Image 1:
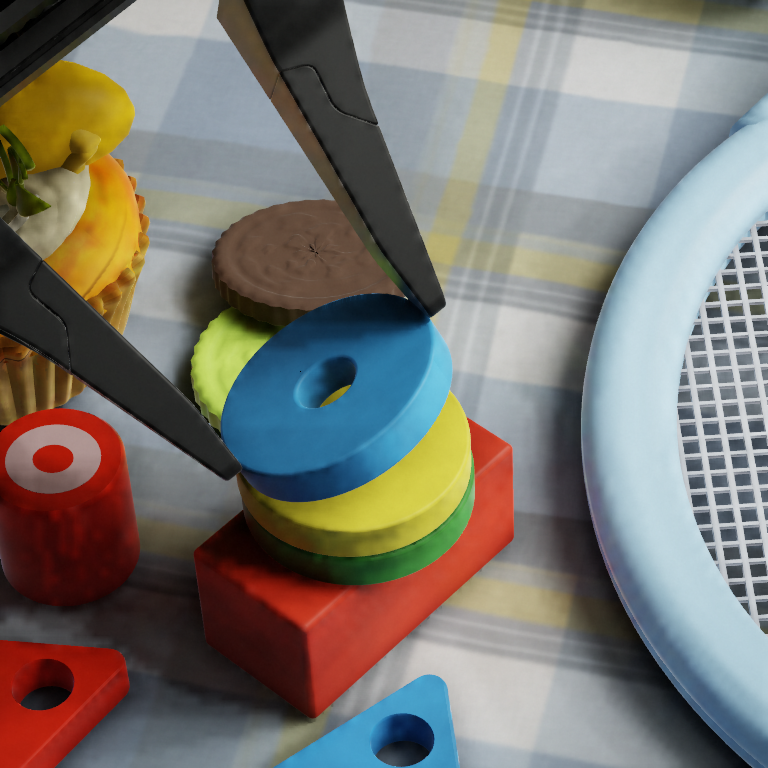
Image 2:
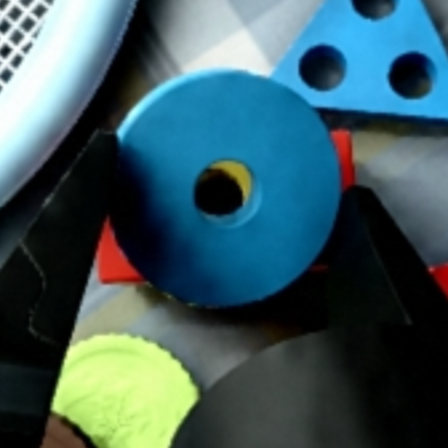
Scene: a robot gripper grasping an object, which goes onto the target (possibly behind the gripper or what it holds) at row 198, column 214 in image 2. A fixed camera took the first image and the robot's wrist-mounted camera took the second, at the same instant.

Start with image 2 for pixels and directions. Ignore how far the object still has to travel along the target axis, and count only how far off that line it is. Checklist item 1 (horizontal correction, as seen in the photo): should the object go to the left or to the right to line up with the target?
Left
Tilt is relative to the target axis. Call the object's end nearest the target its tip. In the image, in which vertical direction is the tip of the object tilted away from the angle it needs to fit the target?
Up
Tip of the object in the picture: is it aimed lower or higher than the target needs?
higher
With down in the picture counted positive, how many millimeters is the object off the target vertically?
-1 mm
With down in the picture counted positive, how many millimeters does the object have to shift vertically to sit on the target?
1 mm
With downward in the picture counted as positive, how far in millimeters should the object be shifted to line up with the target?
+1 mm
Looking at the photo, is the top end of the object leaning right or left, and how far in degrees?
Right, 15°
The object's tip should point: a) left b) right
b
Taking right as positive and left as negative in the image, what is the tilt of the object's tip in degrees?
-15°
